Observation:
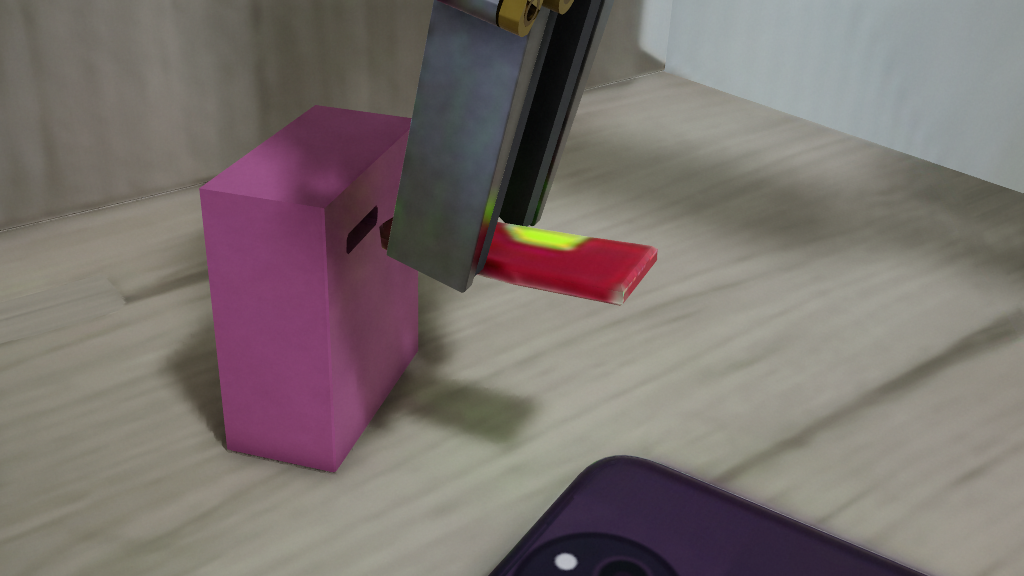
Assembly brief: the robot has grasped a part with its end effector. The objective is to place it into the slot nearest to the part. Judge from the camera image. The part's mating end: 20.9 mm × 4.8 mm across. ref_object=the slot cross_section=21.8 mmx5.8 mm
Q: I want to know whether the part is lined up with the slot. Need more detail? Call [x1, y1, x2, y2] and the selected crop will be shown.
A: [250, 50, 660, 460]
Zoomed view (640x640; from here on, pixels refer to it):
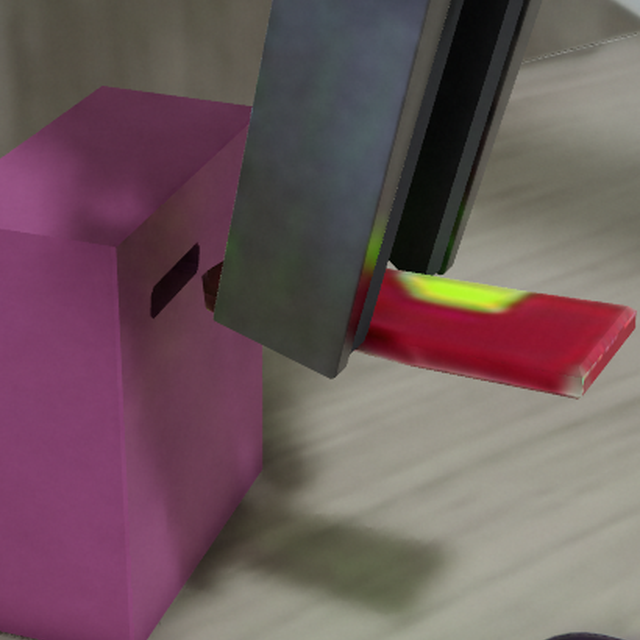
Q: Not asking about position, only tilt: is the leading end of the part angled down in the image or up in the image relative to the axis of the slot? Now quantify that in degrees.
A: up, 1 degree
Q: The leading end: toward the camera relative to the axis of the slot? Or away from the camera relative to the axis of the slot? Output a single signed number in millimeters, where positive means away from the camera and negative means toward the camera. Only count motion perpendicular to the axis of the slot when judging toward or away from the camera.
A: -0.8
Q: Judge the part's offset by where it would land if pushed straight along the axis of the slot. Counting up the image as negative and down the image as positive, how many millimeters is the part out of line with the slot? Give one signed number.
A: -1.4 mm
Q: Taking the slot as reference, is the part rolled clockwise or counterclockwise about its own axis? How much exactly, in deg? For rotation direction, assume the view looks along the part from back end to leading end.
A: counterclockwise, 2 degrees
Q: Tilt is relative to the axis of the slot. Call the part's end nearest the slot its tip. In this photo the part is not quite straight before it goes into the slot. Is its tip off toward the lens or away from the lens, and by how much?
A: Away from the lens, 11°
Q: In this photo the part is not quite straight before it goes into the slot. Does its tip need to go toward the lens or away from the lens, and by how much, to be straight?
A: Toward the lens, 11°
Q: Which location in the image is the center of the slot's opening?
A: (175, 279)
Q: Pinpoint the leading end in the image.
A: (210, 276)
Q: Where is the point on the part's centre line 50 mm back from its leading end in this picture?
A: (483, 326)
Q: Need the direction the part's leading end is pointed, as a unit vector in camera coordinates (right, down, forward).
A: [-0.90, -0.18, 0.39]
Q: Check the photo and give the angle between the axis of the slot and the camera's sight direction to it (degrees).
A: 69 degrees
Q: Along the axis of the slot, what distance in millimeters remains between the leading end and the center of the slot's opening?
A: 6.4 mm
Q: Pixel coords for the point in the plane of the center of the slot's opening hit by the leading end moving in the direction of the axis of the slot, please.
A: (175, 271)
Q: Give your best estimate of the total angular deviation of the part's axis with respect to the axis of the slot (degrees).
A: 11 degrees
